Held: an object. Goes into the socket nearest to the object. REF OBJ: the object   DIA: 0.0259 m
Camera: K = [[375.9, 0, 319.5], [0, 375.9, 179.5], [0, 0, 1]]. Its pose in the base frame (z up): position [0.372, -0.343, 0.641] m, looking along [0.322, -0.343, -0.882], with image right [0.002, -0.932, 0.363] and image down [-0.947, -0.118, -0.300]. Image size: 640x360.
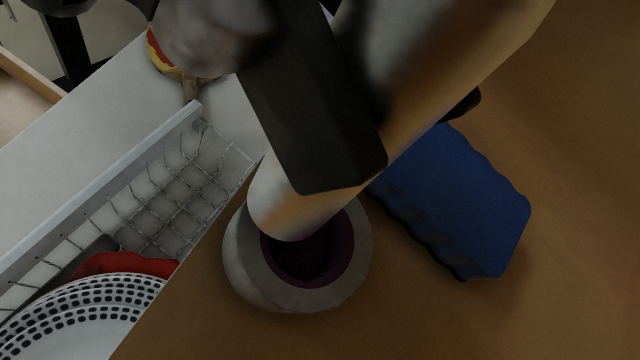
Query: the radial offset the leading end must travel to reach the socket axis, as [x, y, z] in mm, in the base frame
[-8.0, -11.7, 0.0]
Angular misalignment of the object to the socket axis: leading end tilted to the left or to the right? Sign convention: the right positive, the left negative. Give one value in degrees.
0
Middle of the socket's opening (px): (309, 236)
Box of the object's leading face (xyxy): [246, 169, 322, 242]
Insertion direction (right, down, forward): [-0.36, 0.30, 0.88]
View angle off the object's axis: 29 degrees
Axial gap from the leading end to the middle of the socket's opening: 10.1 mm
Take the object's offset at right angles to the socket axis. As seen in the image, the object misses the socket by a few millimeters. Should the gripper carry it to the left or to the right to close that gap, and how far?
To the right, 11.7 mm
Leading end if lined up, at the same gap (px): (319, 231)
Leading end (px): (285, 204)
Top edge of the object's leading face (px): (285, 169)
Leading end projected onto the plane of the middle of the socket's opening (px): (277, 211)
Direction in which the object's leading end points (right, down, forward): [-0.37, 0.44, 0.82]
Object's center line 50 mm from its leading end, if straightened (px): (354, 145)
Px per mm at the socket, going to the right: 2.7
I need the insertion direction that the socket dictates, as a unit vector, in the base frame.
[0.00, 0.00, -1.00]
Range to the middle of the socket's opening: 13.3 cm
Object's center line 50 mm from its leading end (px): (354, 114)
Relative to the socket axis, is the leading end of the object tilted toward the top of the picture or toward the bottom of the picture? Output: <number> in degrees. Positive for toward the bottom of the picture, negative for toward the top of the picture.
9
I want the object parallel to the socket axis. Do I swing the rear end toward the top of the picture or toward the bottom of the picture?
Down
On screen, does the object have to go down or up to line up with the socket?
Down
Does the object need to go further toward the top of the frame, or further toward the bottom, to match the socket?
Further toward the bottom
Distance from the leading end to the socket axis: 14.2 mm
